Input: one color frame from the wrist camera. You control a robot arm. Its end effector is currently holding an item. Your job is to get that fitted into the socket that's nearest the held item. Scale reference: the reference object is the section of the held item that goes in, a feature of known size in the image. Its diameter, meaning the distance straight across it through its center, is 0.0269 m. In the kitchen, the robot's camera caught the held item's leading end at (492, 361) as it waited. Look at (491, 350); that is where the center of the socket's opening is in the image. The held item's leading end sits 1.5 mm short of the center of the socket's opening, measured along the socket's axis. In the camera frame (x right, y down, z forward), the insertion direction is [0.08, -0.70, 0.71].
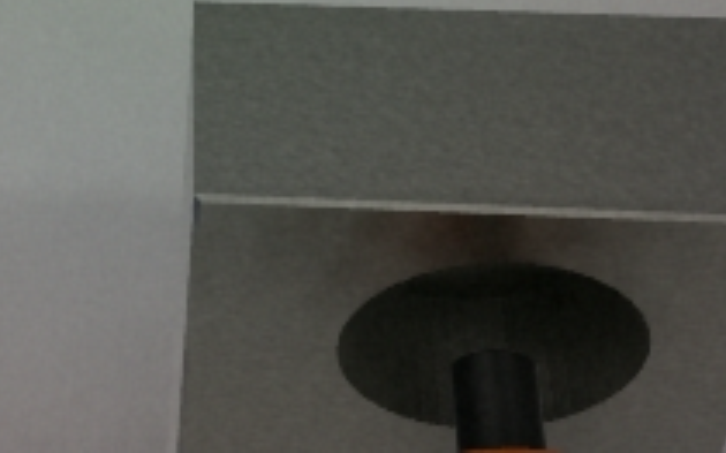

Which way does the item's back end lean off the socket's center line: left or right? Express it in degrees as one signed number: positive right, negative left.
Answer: -1
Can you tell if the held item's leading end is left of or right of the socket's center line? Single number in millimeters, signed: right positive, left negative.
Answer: 0.0
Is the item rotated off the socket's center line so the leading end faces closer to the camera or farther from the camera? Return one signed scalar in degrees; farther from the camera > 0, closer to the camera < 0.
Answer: -12
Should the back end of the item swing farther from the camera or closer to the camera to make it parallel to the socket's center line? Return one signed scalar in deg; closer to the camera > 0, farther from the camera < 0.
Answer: 12
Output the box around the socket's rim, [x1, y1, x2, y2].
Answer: [336, 262, 649, 429]
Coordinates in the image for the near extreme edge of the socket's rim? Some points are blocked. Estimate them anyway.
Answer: (480, 263)
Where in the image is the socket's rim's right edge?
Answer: (650, 339)
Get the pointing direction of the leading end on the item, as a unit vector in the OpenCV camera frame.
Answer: [0.05, -0.83, 0.55]
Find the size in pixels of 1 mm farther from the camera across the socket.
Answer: 5.1
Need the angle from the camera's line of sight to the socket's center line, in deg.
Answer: 58°
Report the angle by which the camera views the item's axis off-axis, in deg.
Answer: 70°
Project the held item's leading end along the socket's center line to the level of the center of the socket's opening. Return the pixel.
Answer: (491, 349)
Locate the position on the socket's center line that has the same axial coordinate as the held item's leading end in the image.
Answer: (492, 362)
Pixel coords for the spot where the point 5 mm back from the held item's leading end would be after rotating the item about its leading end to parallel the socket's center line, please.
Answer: (498, 403)
